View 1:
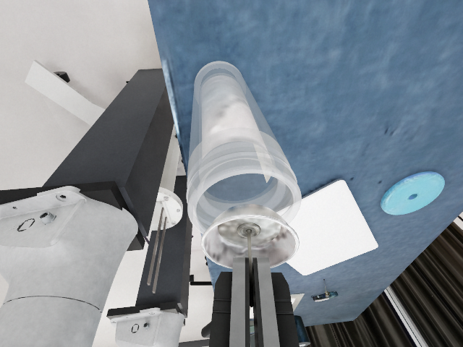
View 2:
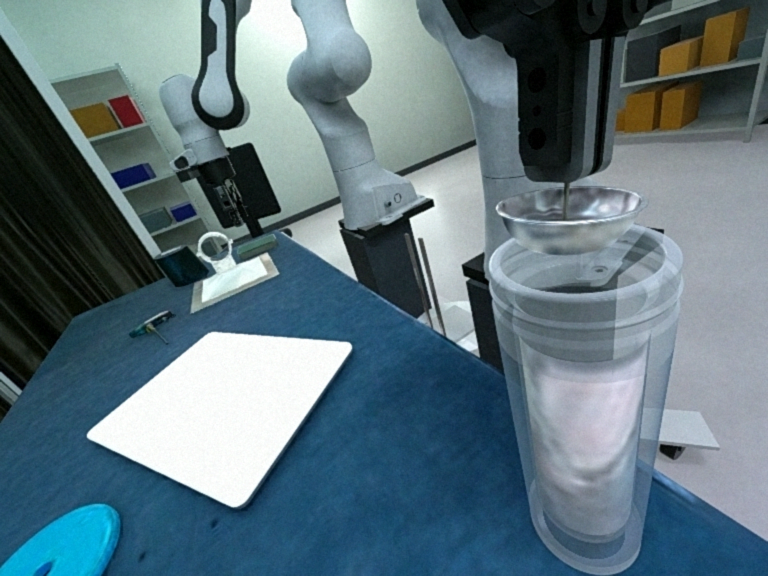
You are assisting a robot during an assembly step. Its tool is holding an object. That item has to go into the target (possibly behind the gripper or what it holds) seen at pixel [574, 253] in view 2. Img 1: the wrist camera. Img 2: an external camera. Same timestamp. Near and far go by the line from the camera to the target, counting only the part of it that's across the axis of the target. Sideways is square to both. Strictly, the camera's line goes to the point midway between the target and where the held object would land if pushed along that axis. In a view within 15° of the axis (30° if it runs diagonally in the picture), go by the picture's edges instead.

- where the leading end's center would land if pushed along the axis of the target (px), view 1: (247,215)
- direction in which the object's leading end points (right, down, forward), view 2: [0.16, 0.88, 0.44]
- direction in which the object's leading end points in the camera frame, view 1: [0.03, -0.64, 0.77]
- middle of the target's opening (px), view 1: (245,211)
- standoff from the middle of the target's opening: 5 mm
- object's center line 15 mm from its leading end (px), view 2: (565,201)
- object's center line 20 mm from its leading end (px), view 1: (249,257)
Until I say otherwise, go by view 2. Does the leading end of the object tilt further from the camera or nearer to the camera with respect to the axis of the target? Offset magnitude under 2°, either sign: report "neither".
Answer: nearer
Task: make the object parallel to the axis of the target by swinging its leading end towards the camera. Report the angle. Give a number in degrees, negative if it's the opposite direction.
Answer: -5.2
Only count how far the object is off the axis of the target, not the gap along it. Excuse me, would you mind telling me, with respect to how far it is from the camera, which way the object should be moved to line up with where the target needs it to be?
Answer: Nearer the camera
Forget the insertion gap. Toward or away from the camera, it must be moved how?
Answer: Toward the camera
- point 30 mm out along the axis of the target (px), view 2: (572,173)
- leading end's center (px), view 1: (248,222)
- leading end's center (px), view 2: (563,241)
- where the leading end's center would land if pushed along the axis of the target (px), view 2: (563,252)
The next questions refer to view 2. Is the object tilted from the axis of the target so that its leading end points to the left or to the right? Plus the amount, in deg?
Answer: 4.7° left
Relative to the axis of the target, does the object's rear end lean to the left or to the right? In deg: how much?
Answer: 4.7° right
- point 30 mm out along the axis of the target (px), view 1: (255,264)
